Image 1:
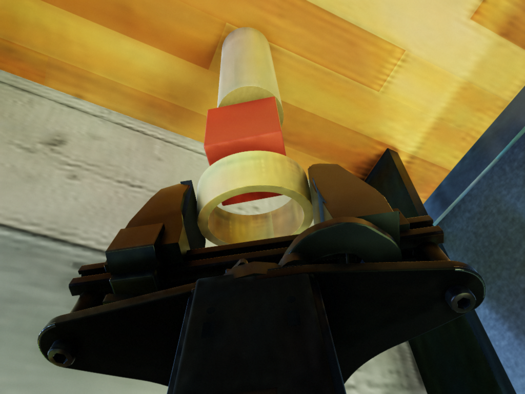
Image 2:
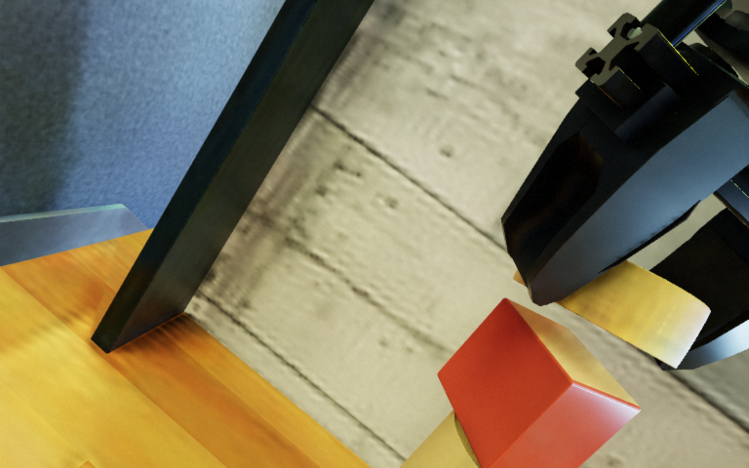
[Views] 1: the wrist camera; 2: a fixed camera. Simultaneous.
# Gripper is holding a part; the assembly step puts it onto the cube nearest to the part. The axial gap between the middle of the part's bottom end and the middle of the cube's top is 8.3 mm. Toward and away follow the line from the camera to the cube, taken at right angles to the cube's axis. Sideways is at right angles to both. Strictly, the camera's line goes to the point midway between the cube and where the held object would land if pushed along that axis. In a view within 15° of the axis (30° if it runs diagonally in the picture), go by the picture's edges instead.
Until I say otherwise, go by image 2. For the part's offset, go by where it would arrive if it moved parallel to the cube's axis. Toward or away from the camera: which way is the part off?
Away from the camera
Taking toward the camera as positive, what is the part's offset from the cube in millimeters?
-1.0 mm
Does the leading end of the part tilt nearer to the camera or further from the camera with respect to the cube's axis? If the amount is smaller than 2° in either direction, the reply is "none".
nearer
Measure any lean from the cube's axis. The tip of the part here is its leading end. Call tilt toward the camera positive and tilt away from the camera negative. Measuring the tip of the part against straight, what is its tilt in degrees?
+9°
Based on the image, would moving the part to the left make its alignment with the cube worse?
Yes
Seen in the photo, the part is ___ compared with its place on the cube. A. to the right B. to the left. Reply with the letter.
B
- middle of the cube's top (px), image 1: (250, 171)
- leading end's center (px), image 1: (252, 188)
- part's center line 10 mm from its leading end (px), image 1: (255, 210)
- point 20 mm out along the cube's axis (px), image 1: (251, 203)
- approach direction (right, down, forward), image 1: [-0.05, -0.60, 0.79]
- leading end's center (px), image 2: (586, 319)
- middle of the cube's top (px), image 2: (570, 349)
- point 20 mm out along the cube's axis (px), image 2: (628, 291)
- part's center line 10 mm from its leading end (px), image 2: (607, 285)
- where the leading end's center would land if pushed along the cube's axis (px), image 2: (564, 343)
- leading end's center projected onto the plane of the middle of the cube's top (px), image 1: (252, 176)
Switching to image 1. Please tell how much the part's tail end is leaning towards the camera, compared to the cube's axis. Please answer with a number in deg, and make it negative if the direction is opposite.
-15
